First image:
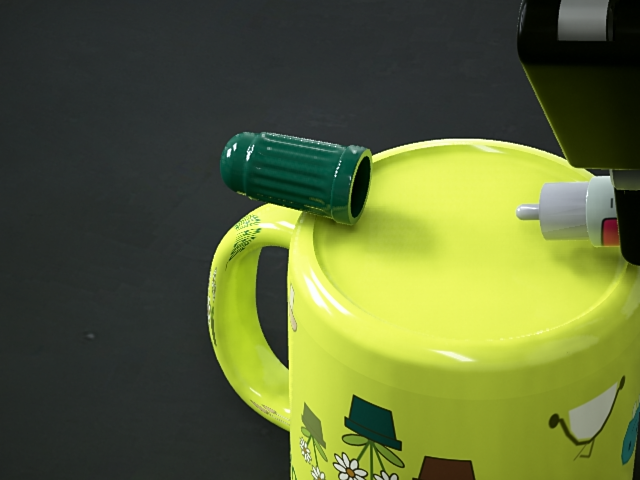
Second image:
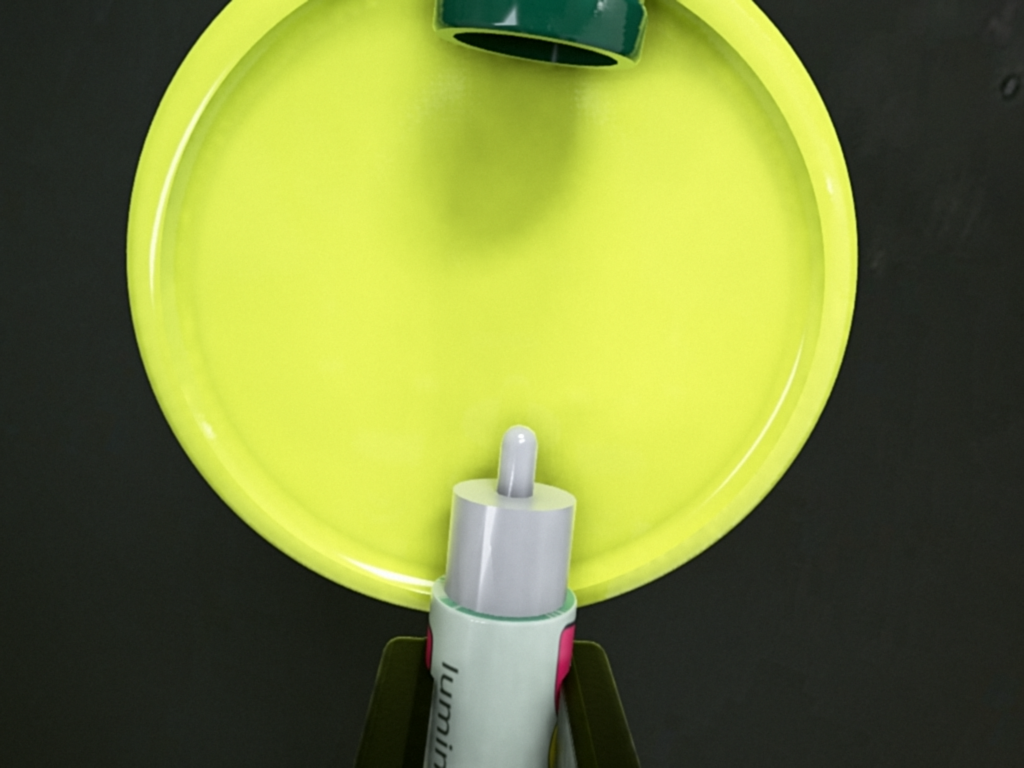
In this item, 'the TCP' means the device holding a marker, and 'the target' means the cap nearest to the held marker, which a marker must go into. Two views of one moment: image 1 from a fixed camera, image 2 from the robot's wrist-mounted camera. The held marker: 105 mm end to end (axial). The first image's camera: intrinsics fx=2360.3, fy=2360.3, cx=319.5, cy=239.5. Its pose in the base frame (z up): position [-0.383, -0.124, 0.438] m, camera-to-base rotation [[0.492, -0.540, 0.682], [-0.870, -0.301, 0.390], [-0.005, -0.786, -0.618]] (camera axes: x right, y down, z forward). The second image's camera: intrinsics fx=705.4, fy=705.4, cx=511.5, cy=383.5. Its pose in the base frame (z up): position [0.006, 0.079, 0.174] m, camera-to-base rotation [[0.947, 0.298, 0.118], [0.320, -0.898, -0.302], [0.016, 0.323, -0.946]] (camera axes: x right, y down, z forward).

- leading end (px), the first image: (515, 212)
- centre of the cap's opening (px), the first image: (360, 186)
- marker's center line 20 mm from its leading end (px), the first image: (599, 210)
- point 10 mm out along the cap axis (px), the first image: (401, 195)
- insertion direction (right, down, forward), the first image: [-0.94, -0.20, 0.26]
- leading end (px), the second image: (521, 425)
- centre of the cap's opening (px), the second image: (535, 50)
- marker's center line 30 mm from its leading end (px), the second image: (497, 689)
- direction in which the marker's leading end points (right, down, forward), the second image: [0.09, -0.99, -0.09]
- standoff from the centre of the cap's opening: 3.66 cm
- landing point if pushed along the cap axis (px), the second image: (581, 60)
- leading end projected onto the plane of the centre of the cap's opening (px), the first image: (366, 181)

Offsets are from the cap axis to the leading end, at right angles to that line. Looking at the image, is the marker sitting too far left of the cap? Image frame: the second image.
No

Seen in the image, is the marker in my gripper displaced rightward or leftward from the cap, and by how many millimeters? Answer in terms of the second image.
Rightward, 4.2 mm

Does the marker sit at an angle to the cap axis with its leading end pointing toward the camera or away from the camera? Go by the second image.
away

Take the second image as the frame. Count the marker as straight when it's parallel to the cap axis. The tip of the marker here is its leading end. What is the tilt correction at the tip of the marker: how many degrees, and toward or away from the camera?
14° toward the camera

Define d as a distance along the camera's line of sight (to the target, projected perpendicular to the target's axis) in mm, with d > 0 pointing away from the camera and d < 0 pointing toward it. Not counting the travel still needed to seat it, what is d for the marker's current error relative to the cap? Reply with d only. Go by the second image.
1.8

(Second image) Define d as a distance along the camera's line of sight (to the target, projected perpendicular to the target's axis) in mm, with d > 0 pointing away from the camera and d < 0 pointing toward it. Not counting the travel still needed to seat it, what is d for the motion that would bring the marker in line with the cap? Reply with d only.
-1.8

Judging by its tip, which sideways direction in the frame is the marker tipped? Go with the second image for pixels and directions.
Left

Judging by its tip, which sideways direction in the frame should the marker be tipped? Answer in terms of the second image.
Right

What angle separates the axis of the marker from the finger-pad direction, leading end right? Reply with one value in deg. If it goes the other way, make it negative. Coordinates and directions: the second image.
0

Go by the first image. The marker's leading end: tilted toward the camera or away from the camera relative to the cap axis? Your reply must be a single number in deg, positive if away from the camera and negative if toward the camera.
6
